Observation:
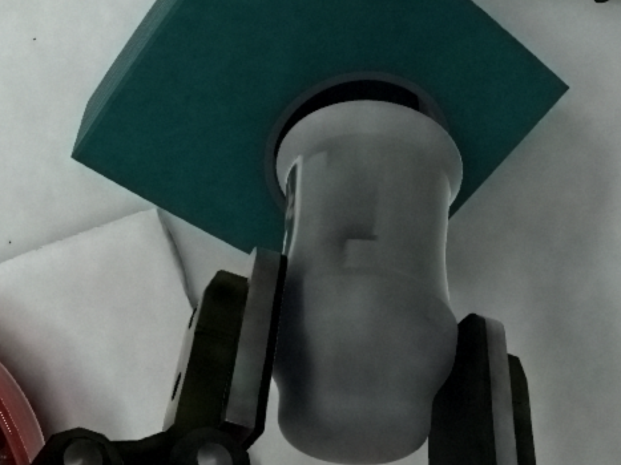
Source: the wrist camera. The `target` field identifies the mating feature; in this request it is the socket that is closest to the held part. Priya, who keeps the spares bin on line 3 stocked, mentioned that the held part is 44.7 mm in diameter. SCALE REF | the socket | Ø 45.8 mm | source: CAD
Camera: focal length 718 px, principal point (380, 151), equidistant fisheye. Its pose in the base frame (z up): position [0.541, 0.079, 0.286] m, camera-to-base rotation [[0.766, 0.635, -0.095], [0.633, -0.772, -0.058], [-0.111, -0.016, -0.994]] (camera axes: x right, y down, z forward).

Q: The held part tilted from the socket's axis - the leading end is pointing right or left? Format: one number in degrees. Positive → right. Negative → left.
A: 19
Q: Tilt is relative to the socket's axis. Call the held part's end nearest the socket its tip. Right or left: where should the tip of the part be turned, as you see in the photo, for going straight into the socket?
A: left
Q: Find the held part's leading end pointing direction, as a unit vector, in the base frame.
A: [-0.48, 0.52, -0.71]
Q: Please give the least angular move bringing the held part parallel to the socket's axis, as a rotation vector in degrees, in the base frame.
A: [-17, 0, 12]
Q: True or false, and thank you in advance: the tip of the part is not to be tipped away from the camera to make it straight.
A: False
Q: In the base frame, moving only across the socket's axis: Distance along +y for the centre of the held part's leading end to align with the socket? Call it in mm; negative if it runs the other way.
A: -3.8
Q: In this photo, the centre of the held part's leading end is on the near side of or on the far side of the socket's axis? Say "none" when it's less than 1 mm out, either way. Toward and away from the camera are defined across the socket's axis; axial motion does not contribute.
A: Near side
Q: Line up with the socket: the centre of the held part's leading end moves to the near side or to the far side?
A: Far side
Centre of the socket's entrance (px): (359, 159)
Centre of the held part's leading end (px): (369, 169)
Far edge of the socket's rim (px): (386, 223)
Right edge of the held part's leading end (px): (460, 153)
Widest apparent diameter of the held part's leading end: 184 px
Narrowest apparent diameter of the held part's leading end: 129 px
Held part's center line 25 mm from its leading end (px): (364, 250)
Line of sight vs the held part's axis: 46°
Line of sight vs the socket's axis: 32°
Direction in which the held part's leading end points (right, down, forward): [0.03, -0.70, 0.72]
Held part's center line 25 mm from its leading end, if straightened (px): (394, 228)
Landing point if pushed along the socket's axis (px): (357, 139)
